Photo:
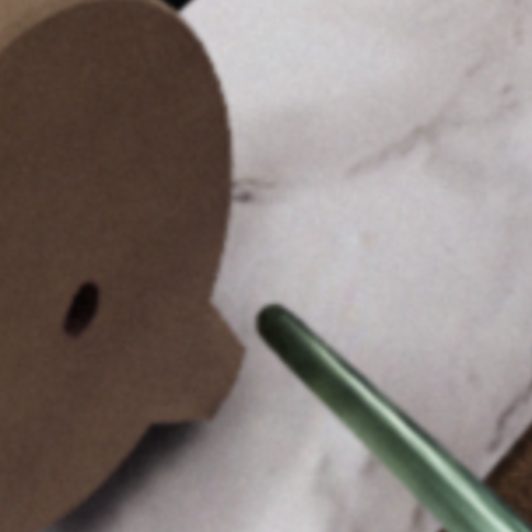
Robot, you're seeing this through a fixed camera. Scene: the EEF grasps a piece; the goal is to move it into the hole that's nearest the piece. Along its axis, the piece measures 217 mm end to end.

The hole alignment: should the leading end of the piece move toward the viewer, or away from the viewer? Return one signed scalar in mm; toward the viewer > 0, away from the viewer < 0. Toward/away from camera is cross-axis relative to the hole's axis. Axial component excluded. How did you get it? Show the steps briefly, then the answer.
Leading end at [261, 311], hole at [82, 310]
Gap along the axis ≈ 15.2 mm
Pushed straight in, it lands at [96, 223]
Its miss has a component of 21.7 px toward the viewer
Scale that way ≈ 6.97 px/mm
Offset = 21.7 / 6.97 = 3.1 mm
Answer: -3.1
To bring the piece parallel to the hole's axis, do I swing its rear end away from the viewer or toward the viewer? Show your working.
If it were straight, the piece would be seen about 69° from end-on
It's seen about 63° from end-on
Its rear end leans 69 - 63 = 6° toward the viewer, so its leading end points away from the viewer
Answer: away
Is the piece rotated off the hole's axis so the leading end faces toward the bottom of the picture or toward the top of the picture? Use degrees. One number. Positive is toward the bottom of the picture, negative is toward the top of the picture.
-14
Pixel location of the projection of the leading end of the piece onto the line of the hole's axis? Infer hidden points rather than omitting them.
[237, 395]
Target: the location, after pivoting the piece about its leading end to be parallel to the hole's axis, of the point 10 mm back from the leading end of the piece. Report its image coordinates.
[374, 372]
